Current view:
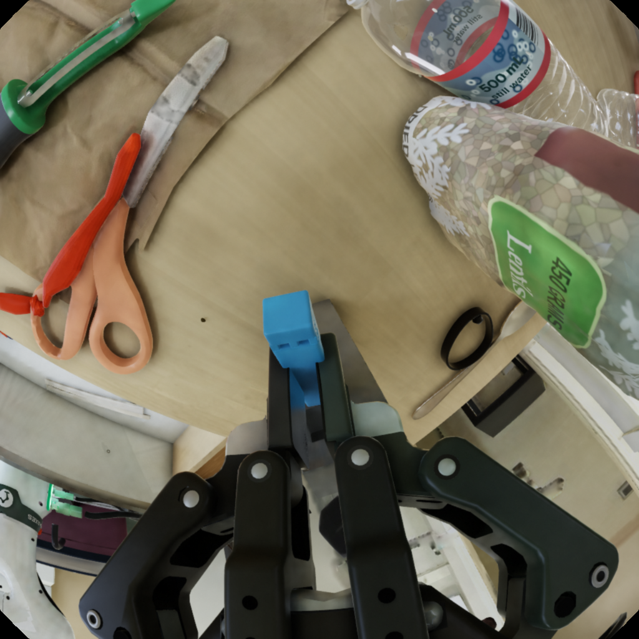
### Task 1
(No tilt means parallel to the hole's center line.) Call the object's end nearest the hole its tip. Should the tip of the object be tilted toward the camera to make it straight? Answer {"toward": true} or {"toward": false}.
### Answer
{"toward": true}
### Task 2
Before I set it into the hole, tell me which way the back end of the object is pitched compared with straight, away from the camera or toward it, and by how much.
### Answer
Toward the camera by 19°
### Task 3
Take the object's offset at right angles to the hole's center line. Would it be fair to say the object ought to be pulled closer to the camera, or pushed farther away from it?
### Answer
pulled
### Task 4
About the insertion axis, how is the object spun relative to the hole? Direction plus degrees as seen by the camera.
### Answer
CW 10°
